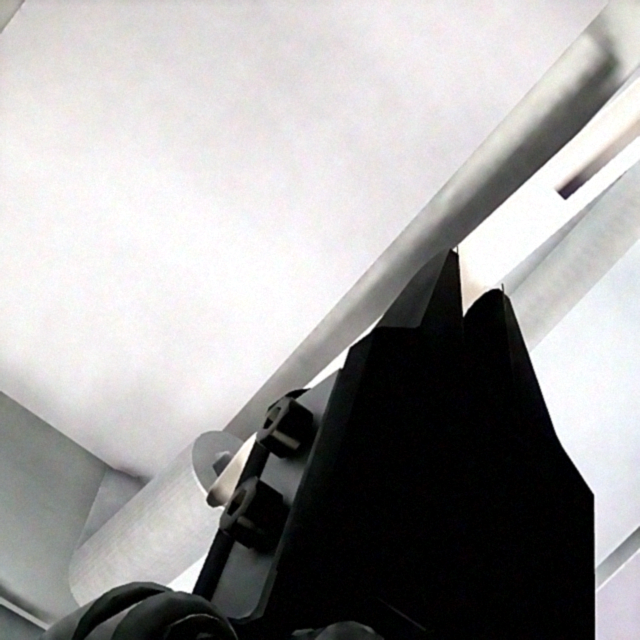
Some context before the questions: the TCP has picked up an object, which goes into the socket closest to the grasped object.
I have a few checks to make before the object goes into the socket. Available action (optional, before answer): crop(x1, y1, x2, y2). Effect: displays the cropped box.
crop(120, 420, 310, 610)
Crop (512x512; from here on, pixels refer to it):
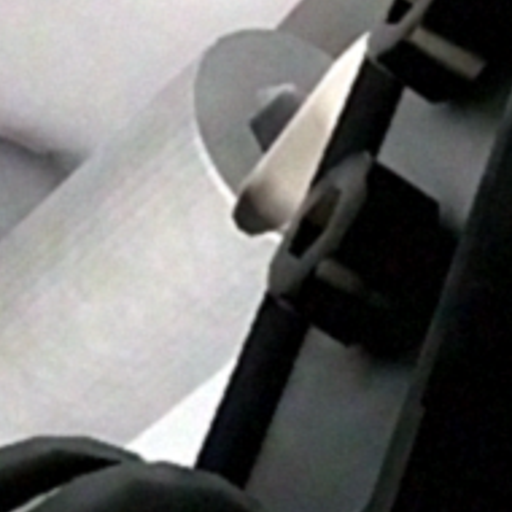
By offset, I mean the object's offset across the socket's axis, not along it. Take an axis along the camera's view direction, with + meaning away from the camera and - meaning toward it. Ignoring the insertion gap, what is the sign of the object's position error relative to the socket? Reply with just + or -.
-
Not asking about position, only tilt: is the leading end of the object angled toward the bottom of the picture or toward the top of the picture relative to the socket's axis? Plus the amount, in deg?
down, 1°
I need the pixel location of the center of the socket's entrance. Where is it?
(300, 137)
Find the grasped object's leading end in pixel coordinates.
(248, 219)
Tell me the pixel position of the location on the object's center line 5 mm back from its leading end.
(289, 182)
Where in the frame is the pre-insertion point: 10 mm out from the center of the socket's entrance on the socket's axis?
(381, 66)
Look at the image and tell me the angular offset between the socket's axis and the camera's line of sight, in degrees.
50°
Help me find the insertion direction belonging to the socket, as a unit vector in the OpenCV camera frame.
[-0.65, 0.62, 0.44]
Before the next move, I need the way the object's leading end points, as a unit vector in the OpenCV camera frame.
[-0.64, 0.63, 0.44]
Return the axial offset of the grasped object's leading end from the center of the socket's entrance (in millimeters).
1.4 mm
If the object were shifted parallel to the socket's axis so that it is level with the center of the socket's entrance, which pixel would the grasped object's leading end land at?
(236, 229)
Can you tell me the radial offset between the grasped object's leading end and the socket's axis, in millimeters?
11.9 mm
